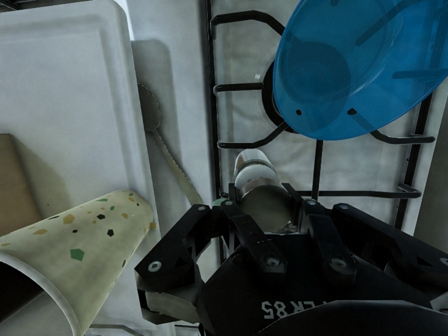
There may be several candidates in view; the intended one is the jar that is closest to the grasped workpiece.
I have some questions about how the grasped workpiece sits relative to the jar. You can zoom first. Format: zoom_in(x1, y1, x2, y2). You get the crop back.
zoom_in(180, 150, 300, 270)
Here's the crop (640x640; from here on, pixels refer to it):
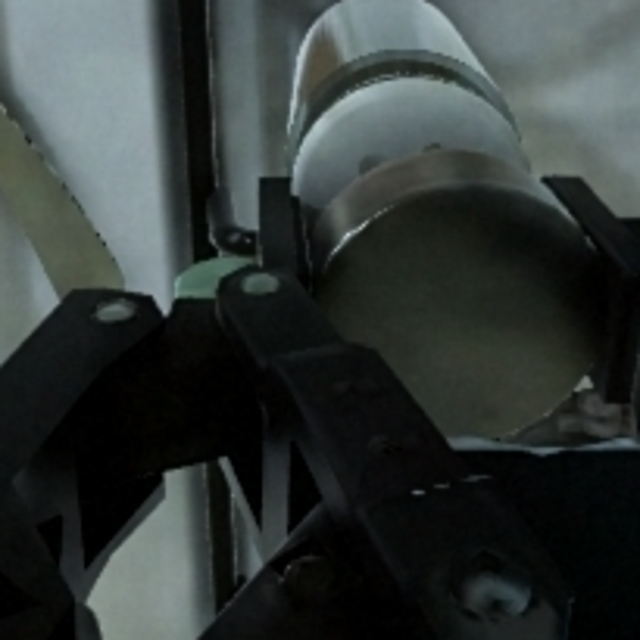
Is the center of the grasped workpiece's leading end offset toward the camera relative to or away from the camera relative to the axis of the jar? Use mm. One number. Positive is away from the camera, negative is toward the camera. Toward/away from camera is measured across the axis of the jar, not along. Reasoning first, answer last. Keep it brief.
Leading end at [438, 275], jar at [412, 203]
Gap along the axis ≈ 6.5 mm
Pushed straight on, it lands at [433, 258]
Its miss has a component of 58.7 px away from the camera
Scale that way ≈ 5.71 px/mm
Offset = 58.7 / 5.71 = 10.3 mm
Final answer: 10.3
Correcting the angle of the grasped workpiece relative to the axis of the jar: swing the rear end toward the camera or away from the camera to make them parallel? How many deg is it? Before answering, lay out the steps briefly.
If it were straight, the grasped workpiece would be seen about 26° from end-on
It's seen about 32° from end-on
Its rear end leans 32 - 26 = 6° away from the camera, so its leading end points toward the camera
Final answer: Toward, 6 degrees
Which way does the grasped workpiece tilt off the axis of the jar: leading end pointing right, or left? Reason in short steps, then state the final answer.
Leading end at [438, 275]
10 mm back along its center line: [452, 309]
If it were straight, that would be at [445, 305]
The difference has a component of 6.1 px right
At about 6.89 px/mm, that's 6.1 / 6.89 = 0.9 mm
Its rear end leans asin(0.9 / 10) = 5° that way, so its leading end points left
Final answer: Left
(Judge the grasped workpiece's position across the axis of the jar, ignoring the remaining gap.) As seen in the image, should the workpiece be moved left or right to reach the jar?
Left
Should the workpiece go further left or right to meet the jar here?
left
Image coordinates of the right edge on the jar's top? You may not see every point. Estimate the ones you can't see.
[535, 177]
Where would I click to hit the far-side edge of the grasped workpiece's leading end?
[463, 388]
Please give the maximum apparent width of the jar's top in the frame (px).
246 px
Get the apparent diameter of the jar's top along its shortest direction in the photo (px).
224 px
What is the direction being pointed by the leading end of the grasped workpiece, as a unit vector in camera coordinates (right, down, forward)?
[-0.01, -0.32, 0.95]
